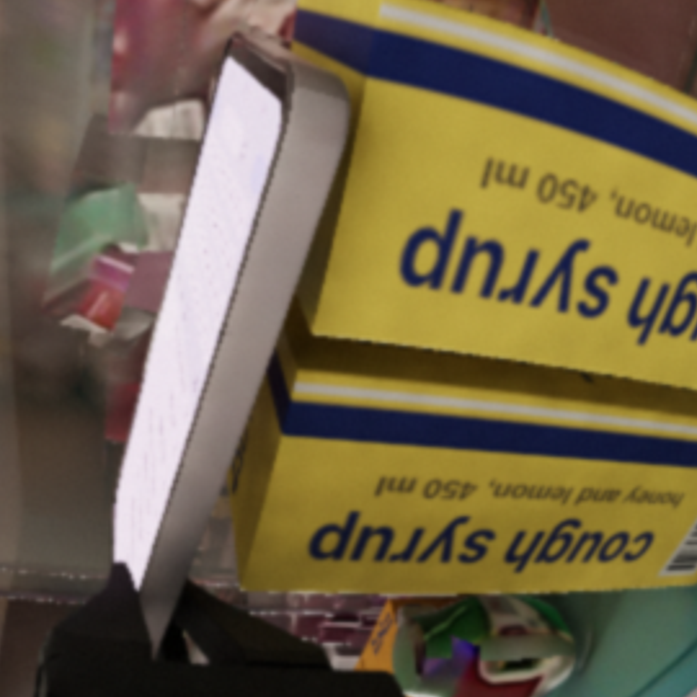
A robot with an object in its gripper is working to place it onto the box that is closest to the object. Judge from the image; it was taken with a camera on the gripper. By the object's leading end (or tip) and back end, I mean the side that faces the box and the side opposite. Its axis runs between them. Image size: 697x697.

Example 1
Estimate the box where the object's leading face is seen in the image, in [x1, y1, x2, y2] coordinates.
[141, 39, 368, 686]
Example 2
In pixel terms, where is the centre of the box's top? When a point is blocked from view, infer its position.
(249, 408)
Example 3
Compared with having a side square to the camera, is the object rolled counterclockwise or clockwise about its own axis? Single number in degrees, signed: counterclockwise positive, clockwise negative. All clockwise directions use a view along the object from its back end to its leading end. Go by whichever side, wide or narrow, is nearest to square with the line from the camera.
-34
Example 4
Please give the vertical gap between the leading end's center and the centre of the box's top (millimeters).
13
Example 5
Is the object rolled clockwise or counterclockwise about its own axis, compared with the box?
Clockwise
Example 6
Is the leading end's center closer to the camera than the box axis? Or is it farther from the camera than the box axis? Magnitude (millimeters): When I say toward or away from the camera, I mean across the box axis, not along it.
Can't tell exactly from this view: probably between 18 mm closer and 2 mm closer. I'd look again from closer, or from another side.
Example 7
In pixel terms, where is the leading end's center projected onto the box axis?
(202, 404)
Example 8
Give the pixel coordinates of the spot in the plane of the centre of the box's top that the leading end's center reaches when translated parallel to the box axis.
(257, 390)
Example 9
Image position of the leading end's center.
(208, 385)
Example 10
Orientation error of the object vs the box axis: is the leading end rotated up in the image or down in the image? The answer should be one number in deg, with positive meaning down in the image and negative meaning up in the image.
4
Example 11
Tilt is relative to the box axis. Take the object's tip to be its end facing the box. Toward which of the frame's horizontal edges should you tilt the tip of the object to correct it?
Toward the top edge
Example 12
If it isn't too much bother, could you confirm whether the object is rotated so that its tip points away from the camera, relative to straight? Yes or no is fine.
Yes
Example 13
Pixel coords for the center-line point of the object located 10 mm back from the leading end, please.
(169, 379)
